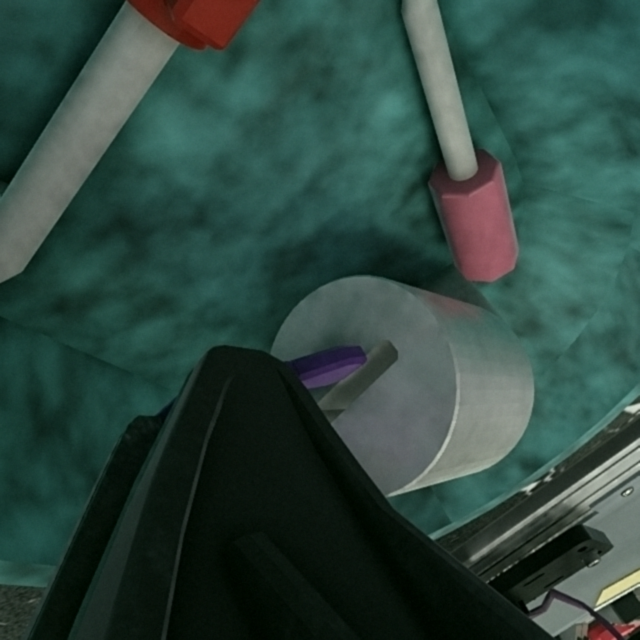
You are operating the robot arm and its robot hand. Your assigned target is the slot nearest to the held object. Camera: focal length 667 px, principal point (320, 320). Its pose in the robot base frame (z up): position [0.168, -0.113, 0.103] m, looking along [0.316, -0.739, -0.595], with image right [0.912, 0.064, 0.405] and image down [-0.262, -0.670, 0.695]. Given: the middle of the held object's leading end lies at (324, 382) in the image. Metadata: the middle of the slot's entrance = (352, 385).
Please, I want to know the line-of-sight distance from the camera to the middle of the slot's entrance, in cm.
12.7 cm

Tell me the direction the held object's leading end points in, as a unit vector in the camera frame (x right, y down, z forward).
[0.55, -0.01, 0.83]

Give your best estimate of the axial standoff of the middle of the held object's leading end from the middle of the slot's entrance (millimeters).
3

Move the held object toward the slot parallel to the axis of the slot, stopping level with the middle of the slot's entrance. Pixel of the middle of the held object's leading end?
(334, 382)

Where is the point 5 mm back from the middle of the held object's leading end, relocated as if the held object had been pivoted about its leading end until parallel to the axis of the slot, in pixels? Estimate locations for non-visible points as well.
(309, 382)

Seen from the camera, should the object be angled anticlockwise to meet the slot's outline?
Yes

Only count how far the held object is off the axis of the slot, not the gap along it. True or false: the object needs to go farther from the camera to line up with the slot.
False

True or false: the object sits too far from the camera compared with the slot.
True

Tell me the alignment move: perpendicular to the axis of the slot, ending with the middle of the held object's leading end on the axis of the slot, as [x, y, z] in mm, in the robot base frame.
[2.3, 1.7, 3.0]

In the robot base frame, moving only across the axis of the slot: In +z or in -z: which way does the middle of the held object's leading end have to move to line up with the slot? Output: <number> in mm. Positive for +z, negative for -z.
3

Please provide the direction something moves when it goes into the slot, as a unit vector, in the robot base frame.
[0.74, -0.64, -0.21]

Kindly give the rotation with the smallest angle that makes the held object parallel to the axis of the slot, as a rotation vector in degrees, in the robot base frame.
[-3, -3, -4]

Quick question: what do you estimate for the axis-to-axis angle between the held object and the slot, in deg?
6
